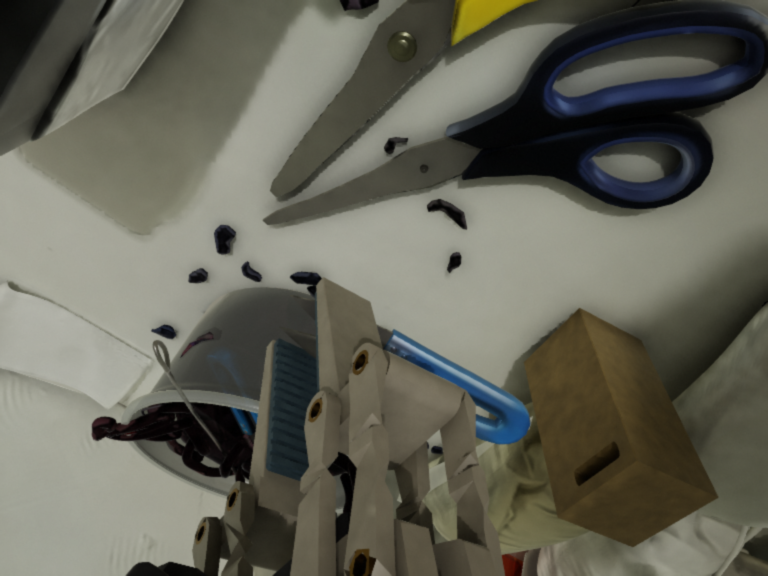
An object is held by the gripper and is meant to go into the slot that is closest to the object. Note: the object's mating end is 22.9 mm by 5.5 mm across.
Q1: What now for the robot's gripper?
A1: Swing the object's rear end 4 degrees down in the image, pivoting on its leading end. Roll it 11 degrees clockwise, as seen from its rear end. Shift the object 3.0 mm toward the camera. Then push it straight in.
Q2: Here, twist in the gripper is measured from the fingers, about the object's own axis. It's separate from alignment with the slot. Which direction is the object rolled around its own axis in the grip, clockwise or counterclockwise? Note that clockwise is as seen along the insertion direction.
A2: counterclockwise
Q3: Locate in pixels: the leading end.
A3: [524, 432]
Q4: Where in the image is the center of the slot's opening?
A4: [596, 464]
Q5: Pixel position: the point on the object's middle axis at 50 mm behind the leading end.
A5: [419, 377]
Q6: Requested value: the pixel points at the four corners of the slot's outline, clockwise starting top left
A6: [573, 471], [615, 439], [621, 456], [577, 487]
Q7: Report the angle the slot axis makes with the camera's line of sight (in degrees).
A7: 49 degrees
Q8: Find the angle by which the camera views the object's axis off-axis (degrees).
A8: 58 degrees
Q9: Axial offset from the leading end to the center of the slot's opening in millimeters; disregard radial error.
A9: 34.5 mm
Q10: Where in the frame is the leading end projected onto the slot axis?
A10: [528, 434]
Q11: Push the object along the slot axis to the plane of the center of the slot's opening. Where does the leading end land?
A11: [591, 461]
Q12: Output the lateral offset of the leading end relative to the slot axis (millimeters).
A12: 3.0 mm
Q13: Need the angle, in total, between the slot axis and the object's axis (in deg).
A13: 4 degrees
